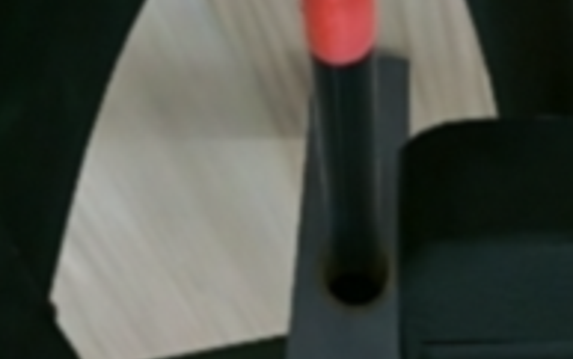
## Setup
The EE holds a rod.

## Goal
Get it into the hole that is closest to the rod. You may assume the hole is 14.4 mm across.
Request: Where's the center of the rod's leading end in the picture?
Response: (355, 245)

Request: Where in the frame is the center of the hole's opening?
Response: (356, 269)

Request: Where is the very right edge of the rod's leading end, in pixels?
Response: (381, 246)

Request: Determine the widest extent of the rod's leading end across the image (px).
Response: 56

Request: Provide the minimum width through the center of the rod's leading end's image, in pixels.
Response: 51

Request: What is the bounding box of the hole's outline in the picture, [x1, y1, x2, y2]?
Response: [323, 235, 389, 306]

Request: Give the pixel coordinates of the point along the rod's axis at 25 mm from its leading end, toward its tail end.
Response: (351, 188)

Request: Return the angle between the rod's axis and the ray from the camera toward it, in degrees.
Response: 23

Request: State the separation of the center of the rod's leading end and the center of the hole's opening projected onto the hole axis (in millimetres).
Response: 2.4

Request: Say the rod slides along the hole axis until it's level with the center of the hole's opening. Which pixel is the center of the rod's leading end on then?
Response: (354, 251)

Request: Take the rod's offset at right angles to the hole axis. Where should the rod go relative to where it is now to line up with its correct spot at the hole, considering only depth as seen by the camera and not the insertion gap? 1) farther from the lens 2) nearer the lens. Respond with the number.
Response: 2

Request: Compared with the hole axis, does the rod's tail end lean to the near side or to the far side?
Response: Near side

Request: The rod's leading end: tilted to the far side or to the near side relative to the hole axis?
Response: Far side

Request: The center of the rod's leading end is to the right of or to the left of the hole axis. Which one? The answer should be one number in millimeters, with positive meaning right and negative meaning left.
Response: -0.6

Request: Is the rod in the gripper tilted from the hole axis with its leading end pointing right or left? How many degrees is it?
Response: 4 degrees right

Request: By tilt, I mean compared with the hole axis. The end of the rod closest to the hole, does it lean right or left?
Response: It leans right.
